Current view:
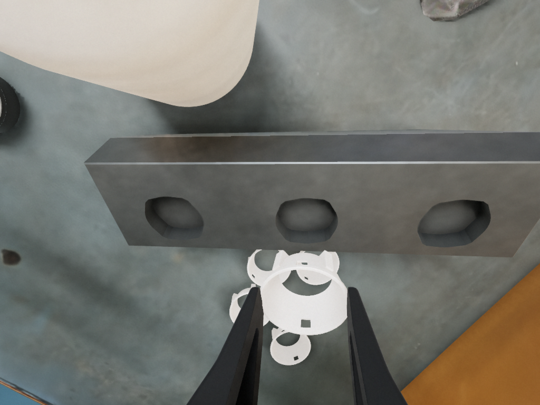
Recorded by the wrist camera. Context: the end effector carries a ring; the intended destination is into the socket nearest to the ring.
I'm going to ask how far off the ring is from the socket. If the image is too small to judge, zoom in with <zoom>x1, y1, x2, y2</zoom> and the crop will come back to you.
<zoom>210, 170, 390, 350</zoom>
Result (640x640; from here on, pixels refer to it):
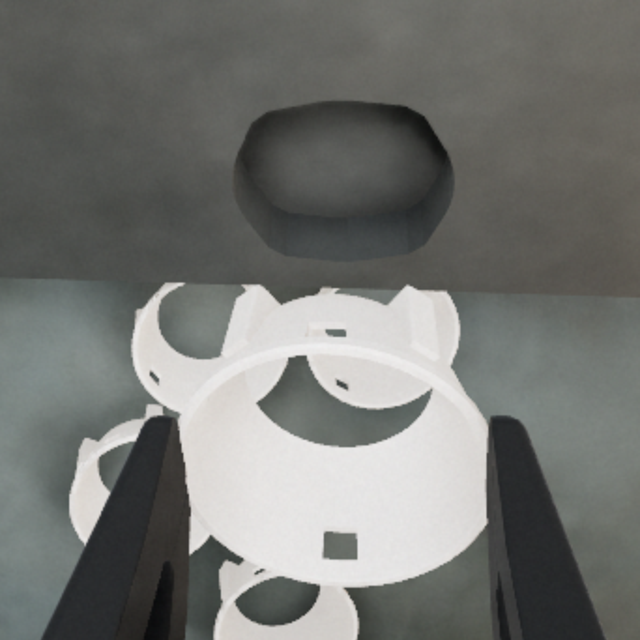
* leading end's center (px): [338, 376]
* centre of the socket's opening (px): [341, 186]
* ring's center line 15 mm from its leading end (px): [333, 459]
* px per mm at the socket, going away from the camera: 4.6
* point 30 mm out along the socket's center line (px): [341, 335]
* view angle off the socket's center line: 43 degrees
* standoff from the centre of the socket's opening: 37 mm
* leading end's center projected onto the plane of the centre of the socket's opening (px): [339, 187]
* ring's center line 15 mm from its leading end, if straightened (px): [337, 478]
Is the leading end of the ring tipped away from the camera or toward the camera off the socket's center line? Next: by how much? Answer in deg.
away, 13 degrees
